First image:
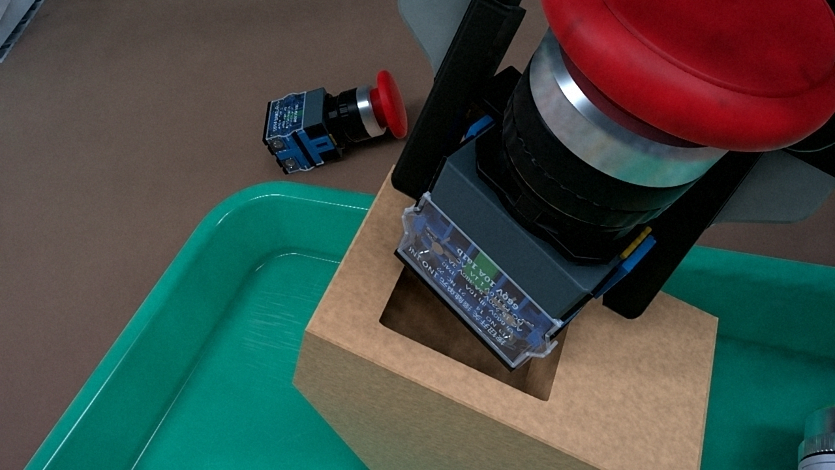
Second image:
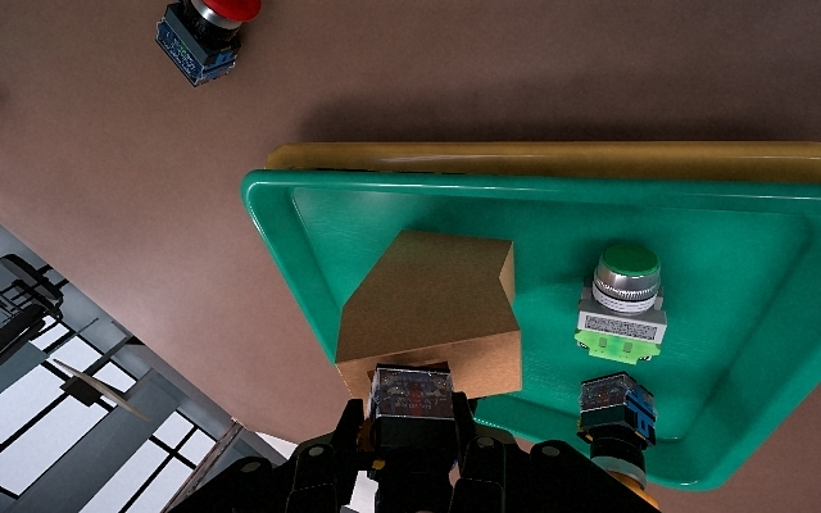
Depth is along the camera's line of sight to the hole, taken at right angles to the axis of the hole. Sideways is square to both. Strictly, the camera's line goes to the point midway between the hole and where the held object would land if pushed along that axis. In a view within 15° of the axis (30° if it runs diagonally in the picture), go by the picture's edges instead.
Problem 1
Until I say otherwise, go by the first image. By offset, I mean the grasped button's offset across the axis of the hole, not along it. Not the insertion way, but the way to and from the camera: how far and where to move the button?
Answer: 4.8 mm closer to the camera
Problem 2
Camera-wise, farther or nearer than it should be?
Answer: Farther
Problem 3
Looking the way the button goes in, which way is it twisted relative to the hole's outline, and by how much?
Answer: Clockwise, 23°
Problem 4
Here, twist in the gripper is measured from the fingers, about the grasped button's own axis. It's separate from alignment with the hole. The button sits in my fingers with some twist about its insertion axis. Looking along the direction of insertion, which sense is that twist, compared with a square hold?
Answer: Clockwise
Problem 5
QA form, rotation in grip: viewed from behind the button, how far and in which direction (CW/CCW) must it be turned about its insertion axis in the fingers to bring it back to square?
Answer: 16° CCW
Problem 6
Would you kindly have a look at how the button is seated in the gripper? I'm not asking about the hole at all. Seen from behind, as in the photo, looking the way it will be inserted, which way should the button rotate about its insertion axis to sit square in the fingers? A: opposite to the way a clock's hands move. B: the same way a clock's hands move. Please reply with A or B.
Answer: A
